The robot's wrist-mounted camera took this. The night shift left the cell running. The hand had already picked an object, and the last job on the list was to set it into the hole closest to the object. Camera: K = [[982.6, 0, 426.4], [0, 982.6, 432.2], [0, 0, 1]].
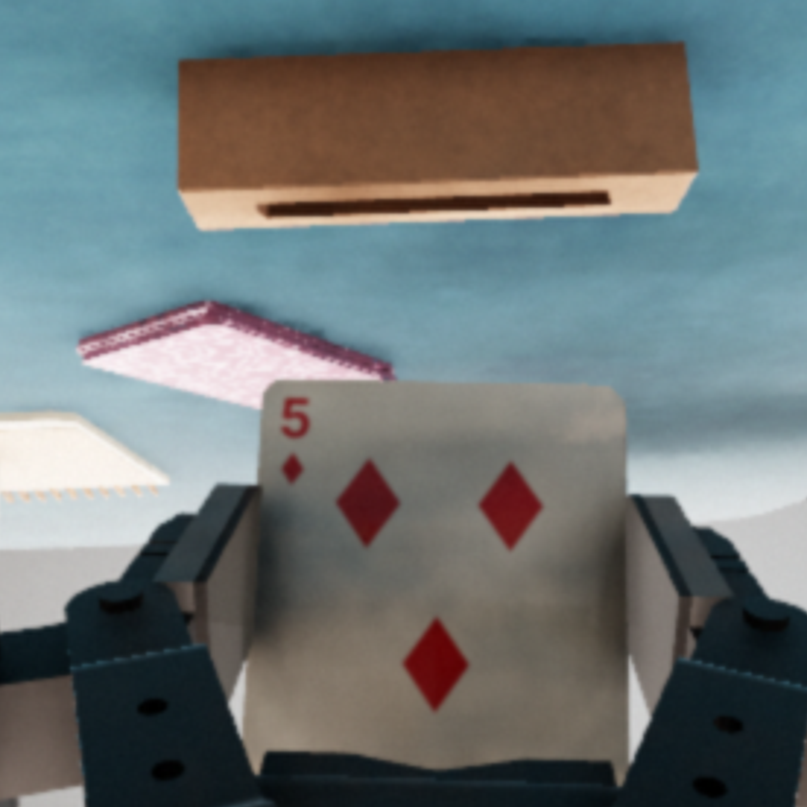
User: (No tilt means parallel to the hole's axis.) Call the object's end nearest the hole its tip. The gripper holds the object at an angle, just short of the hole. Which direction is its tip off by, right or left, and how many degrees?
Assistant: Right, 4 degrees
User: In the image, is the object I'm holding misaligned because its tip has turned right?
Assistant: Yes
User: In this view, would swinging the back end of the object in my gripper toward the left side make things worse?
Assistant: Yes
